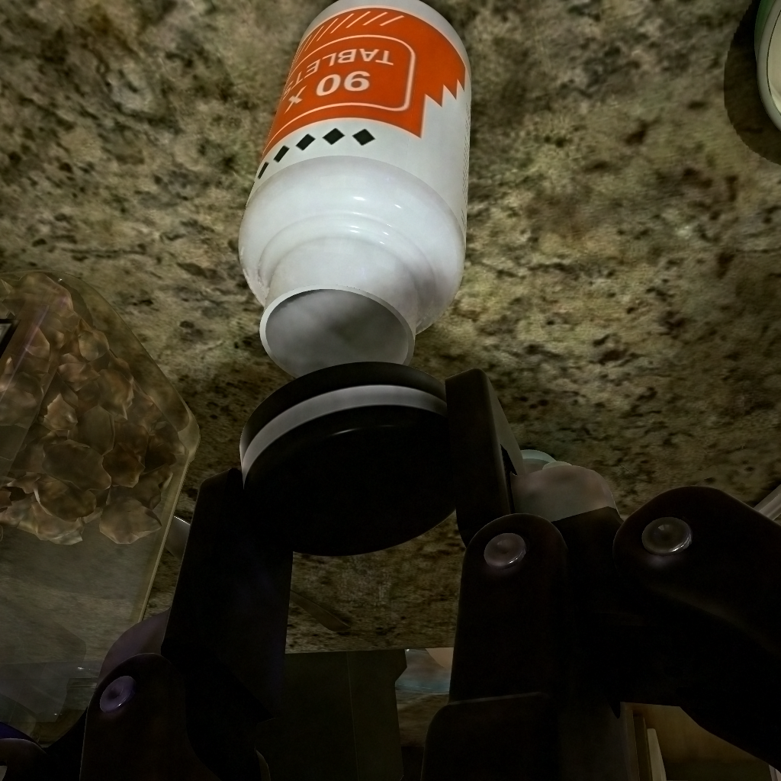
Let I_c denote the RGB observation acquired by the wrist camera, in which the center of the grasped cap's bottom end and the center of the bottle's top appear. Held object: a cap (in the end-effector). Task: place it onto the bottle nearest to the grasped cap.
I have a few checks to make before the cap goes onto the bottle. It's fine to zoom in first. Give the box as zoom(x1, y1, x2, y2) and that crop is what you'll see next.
zoom(190, 240, 550, 600)
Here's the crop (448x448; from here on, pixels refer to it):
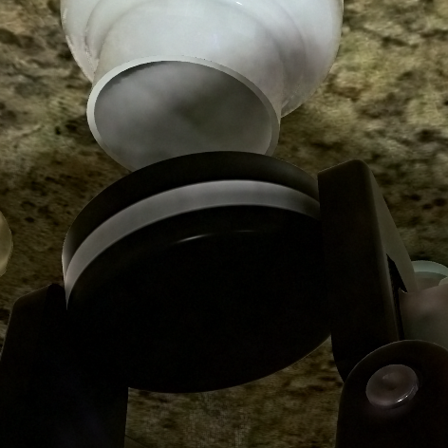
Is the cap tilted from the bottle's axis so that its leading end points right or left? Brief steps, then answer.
Leading end at [200, 243]
10 mm back along its center line: [212, 299]
If it were straight, that would be at [192, 300]
The difference has a component of 19.7 px right
At about 7.12 px/mm, that's 19.7 / 7.12 = 2.8 mm
Its back end leans asin(2.8 / 10) = 16° that way, so its leading end points left
Answer: Left
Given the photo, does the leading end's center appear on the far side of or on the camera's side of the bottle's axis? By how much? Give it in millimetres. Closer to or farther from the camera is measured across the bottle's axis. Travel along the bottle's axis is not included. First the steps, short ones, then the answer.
Leading end at [200, 243], bottle at [182, 126]
Gap along the axis ≈ 23.7 mm
Pushed straight on, it lands at [217, 125]
Its miss has a component of 6.4 px towards the camera
Scale that way ≈ 4.12 px/mm
Offset = 6.4 / 4.12 = 1.6 mm
Answer: Camera's side, 1.6 mm
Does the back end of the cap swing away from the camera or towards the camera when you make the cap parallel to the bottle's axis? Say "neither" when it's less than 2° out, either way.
Away
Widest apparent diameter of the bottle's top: 195 px
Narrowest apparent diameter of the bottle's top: 130 px
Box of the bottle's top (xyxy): [86, 55, 278, 186]
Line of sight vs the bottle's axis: 48°
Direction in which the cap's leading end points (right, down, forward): [-0.20, -0.75, 0.64]
